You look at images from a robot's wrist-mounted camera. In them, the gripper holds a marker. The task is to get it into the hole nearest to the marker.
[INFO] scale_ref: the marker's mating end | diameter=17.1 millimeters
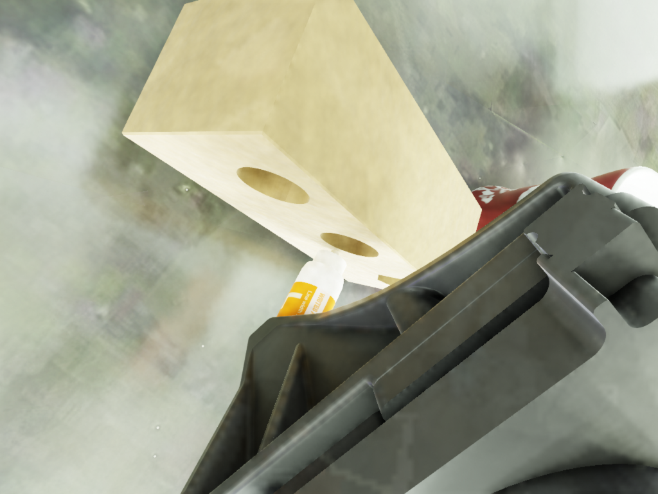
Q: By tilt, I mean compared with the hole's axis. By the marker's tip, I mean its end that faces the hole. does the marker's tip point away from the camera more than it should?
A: yes
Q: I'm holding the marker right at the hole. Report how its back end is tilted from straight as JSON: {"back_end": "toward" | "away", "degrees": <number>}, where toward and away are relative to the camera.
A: {"back_end": "toward", "degrees": 12.3}
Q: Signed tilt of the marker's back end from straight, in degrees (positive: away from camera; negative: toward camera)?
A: -12.3°
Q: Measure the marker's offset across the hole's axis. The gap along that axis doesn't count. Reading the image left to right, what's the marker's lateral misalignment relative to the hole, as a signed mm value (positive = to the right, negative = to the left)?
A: -4 mm
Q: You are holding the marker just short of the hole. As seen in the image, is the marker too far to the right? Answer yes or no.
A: No
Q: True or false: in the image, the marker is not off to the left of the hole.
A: False
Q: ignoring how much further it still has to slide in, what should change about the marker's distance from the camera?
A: make it closer
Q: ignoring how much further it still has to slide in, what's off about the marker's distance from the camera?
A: it's too far
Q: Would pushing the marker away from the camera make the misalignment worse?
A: Yes
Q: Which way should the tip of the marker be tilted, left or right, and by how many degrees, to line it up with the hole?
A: Left, 6.3 degrees
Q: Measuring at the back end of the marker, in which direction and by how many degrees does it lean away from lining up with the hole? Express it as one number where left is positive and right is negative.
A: +6.3°
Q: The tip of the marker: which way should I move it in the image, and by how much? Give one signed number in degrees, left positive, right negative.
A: 6.3°
